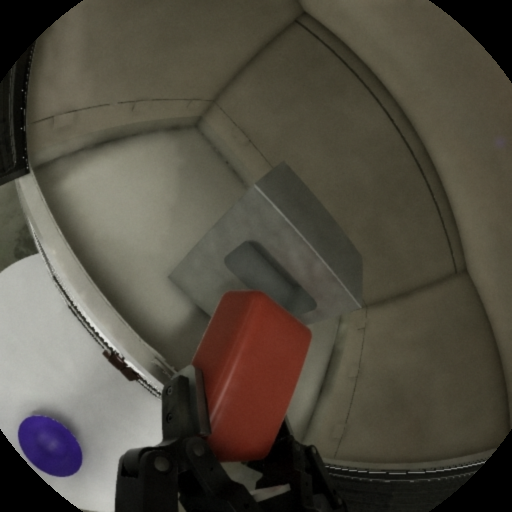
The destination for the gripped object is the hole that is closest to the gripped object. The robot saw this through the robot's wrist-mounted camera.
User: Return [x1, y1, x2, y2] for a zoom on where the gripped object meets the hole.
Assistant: [160, 202, 470, 512]
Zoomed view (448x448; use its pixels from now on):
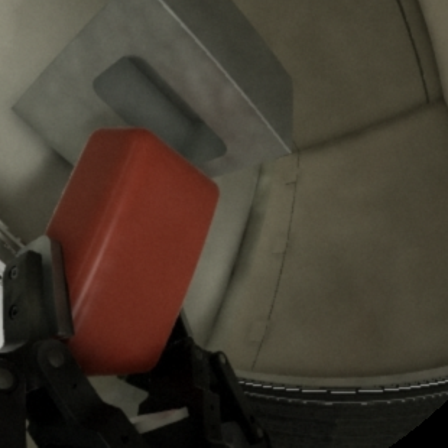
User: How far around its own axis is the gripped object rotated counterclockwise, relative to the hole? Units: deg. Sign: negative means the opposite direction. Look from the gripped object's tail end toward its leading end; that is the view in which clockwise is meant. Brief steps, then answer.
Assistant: Across its leading end, its midline runs from (141, 154) to (189, 157)
Matched to the hole, that would run from (146, 157) to (184, 154)
So it's rolled about 13° clockwise
Answer: -13
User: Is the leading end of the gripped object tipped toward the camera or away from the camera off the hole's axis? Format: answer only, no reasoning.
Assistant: Toward
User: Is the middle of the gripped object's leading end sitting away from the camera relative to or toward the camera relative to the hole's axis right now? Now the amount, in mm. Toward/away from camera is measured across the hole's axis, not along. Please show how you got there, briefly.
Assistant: Leading end at (163, 156), hole at (159, 119)
Gap along the axis ≈ 12.1 mm
Pushed straight in, it lands at (172, 136)
Its miss has a component of 11.1 px away from the camera
Scale that way ≈ 1.39 px/mm
Offset = 11.1 / 1.39 = 8.0 mm
Answer: 8.0 mm away
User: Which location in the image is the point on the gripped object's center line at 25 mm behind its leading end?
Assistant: (144, 208)
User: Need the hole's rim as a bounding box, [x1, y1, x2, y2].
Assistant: [86, 47, 233, 170]
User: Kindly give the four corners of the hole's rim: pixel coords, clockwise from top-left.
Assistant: (86, 85), (133, 47), (233, 152), (178, 170)
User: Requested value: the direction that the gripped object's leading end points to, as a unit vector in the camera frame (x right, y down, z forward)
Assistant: [0.35, -0.80, 0.49]
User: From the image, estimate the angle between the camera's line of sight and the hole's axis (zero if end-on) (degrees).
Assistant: 49
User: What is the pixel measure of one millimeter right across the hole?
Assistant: 2.2
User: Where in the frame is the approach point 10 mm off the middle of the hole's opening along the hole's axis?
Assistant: (151, 134)
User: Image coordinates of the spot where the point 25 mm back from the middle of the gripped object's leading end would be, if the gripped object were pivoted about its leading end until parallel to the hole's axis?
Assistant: (143, 202)
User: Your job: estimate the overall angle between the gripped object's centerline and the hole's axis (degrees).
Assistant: 18
